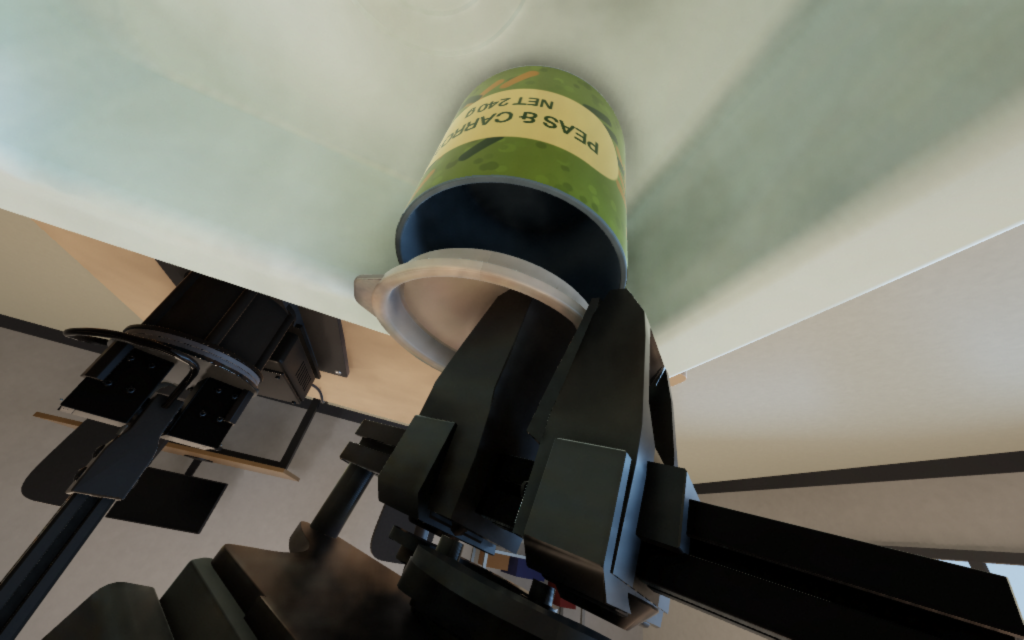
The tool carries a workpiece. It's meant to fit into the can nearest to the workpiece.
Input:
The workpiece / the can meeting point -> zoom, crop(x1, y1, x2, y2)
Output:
crop(320, 50, 750, 480)
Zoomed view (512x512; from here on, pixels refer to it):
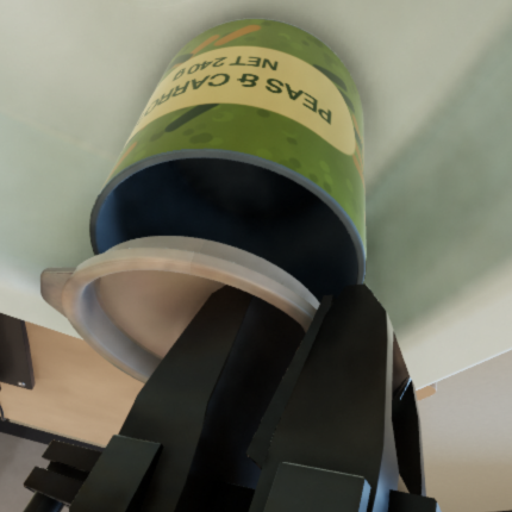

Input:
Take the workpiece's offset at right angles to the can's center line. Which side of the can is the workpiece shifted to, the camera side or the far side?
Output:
The far side, 10.4 mm.

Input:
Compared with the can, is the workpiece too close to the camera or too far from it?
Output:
Too far

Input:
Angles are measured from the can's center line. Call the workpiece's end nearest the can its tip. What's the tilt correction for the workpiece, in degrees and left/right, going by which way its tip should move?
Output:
3° left

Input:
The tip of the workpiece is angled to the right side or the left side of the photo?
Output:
It is angled to the right side.

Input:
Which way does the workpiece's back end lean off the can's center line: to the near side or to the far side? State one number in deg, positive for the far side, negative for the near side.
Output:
2

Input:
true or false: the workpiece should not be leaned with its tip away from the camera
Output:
false

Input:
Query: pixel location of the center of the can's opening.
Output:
[223, 273]

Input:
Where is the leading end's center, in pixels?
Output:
[209, 321]

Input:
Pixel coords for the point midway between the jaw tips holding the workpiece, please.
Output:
[315, 318]

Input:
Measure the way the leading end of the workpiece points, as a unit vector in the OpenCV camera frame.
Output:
[0.23, -0.82, 0.53]

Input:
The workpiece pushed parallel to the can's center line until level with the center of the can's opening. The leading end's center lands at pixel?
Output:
[215, 298]

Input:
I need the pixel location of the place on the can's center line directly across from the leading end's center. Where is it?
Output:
[217, 297]

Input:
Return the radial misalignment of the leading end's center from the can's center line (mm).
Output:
10.5 mm
